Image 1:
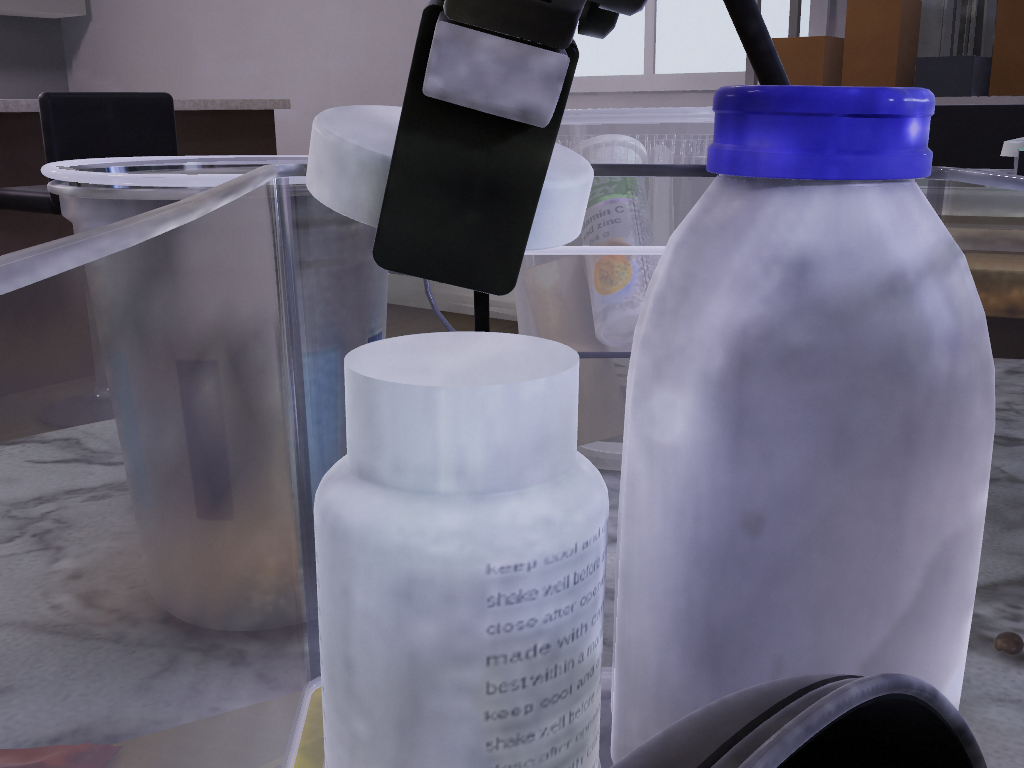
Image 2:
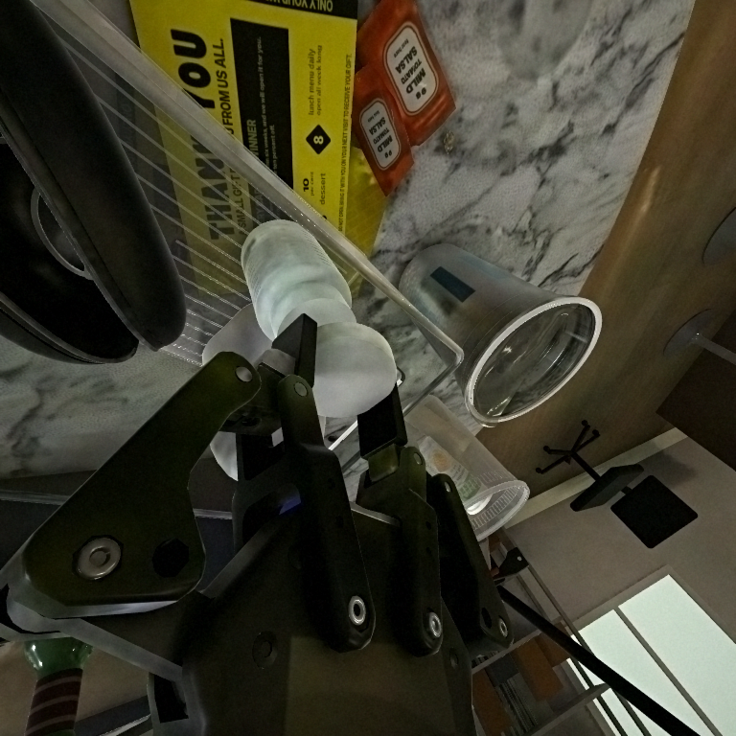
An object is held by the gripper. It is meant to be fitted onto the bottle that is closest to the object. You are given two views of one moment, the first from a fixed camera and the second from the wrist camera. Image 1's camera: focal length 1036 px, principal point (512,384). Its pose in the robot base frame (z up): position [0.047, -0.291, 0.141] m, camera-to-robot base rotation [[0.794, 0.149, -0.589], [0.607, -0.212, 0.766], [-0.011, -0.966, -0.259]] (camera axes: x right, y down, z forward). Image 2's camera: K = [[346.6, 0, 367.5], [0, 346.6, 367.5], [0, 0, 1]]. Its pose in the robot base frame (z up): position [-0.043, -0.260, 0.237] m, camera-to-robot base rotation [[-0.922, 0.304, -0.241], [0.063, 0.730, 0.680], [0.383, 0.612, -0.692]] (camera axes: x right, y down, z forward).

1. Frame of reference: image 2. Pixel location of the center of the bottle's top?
(318,335)

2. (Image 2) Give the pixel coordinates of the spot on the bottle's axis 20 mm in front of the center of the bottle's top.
(331,359)

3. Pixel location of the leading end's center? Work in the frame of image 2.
(341,365)

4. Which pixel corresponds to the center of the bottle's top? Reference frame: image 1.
(462,354)

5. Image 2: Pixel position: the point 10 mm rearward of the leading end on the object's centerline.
(342,380)

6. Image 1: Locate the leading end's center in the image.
(445,203)

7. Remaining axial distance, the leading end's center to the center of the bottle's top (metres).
0.0259 m

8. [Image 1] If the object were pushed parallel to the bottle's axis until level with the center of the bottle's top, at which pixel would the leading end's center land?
(449,353)

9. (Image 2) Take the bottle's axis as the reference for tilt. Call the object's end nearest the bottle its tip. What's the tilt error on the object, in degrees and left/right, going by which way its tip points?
14° right

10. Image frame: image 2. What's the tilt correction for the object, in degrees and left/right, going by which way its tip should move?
14° left

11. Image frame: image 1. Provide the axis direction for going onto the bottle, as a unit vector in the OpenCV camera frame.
[0.01, 0.97, 0.26]

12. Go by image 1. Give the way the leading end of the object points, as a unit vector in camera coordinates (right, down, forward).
[-0.19, 0.89, 0.41]

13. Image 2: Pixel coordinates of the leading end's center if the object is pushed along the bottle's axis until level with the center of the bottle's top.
(323,333)

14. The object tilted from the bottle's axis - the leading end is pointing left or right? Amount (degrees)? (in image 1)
Left, 11°

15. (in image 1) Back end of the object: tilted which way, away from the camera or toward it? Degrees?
Toward the camera, 10°

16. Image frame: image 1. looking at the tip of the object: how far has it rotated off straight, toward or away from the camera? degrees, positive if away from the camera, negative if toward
+10°

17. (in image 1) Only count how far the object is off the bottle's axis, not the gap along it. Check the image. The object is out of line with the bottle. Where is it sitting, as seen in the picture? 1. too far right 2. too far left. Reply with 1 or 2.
2

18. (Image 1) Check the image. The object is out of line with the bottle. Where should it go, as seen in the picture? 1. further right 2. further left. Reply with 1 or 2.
1
